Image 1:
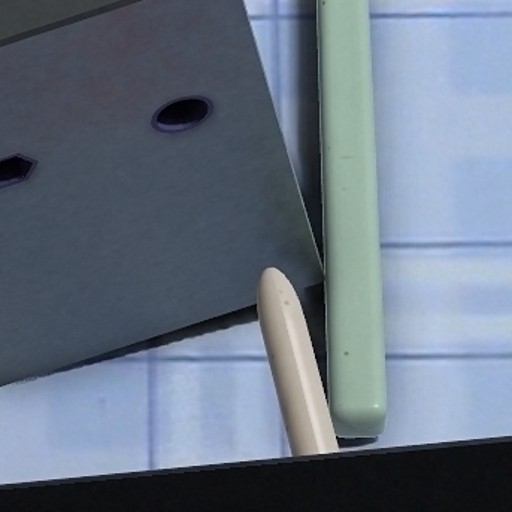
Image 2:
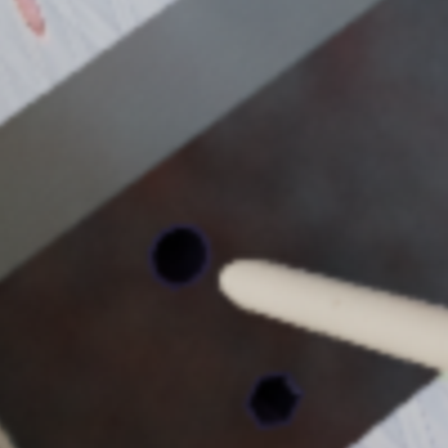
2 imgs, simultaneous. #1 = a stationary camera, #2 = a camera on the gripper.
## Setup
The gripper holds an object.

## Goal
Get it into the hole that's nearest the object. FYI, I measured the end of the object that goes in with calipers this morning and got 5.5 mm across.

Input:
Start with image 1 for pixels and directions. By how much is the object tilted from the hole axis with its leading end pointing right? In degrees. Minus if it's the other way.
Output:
4

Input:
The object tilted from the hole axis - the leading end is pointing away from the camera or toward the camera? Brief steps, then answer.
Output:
If it were straight, the object would be seen about 61° from end-on
It's seen about 73° from end-on
Its tail end leans 73 - 61 = 12° away from the camera, so its leading end points toward the camera
=> toward
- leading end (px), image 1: (268, 267)
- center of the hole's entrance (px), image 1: (182, 114)
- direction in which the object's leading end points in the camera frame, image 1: [-0.22, -0.91, 0.35]
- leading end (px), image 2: (225, 276)
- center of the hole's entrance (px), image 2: (179, 256)
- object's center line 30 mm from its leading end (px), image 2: (385, 322)
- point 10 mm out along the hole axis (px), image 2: (207, 275)
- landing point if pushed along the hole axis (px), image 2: (160, 231)
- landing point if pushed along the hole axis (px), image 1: (213, 102)
